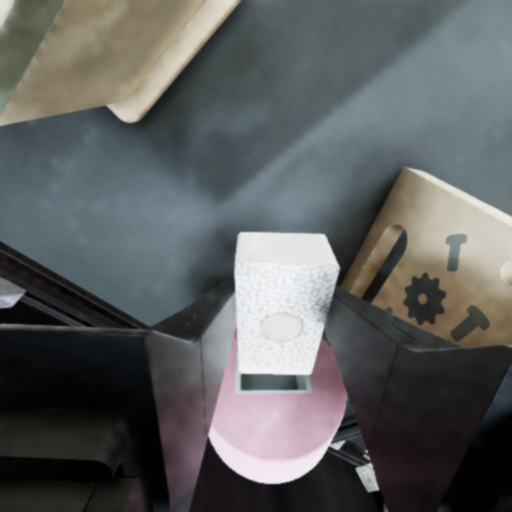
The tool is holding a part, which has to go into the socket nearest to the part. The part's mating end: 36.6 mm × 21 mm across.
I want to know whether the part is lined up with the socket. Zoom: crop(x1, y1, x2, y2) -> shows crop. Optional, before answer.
crop(120, 190, 400, 470)
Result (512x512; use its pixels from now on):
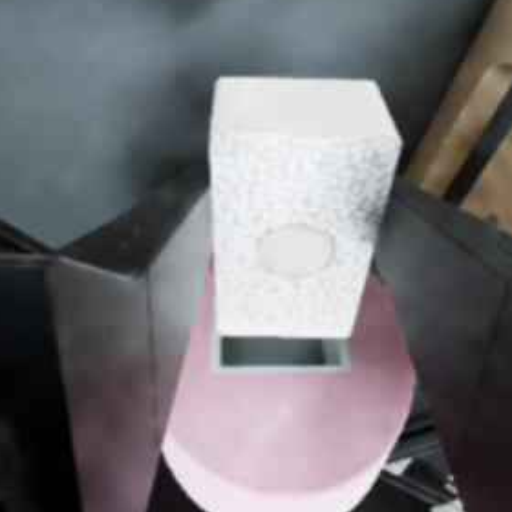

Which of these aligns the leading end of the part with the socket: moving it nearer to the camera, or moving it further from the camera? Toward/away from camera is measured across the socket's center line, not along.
Further

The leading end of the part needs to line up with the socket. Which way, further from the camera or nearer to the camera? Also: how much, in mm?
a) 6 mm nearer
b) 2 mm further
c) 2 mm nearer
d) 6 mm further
b

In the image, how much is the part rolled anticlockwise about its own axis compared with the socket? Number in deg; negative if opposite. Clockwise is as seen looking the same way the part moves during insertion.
-2

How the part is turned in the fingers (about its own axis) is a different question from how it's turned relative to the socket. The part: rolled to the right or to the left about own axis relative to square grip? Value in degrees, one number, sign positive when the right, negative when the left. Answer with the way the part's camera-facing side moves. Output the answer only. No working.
1

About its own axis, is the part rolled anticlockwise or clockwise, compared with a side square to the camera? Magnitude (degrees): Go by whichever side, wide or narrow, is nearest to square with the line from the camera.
Anticlockwise, 8 deg
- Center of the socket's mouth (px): (277, 331)
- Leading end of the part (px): (281, 302)
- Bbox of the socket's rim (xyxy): [218, 300, 341, 366]
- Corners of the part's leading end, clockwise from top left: (221, 270), (338, 273), (349, 339), (216, 336)
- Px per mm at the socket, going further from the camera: 3.0
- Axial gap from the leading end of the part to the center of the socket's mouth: 20 mm
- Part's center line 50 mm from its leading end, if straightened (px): (295, 176)
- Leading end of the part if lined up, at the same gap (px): (281, 295)
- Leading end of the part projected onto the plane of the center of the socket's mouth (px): (277, 338)
